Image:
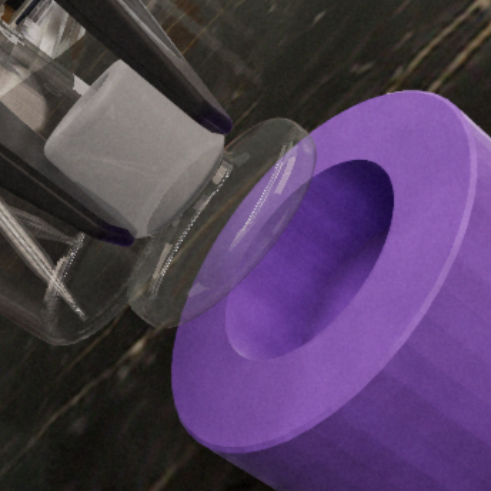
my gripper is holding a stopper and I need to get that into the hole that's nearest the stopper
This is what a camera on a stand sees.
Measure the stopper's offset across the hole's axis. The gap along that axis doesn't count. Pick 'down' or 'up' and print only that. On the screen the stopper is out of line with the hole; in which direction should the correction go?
up

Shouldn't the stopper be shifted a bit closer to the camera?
No

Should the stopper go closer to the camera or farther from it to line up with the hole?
Farther

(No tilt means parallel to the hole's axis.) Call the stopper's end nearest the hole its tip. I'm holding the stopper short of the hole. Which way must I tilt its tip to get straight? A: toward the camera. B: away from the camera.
B

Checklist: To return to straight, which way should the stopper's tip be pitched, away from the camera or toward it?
The tip should be pitched 7° away from the camera.

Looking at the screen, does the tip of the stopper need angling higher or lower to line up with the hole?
Higher

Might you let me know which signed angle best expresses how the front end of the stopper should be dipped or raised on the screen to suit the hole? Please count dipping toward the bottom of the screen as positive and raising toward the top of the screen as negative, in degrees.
-4°
